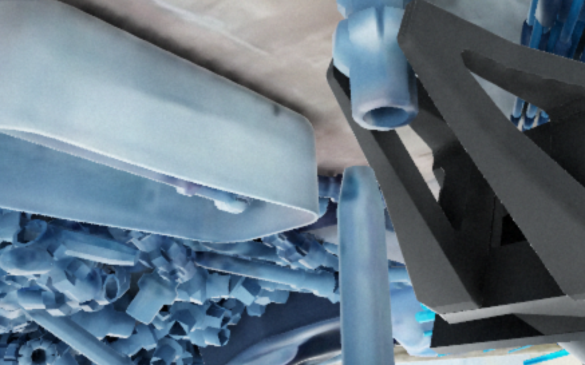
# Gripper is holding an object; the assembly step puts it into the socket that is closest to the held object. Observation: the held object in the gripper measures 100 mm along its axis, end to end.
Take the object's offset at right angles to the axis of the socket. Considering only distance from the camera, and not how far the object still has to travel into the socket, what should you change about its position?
Move it closer to the camera
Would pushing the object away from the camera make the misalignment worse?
Yes
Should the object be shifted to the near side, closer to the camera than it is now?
Yes
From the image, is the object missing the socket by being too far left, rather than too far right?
Yes
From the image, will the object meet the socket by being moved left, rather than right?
No
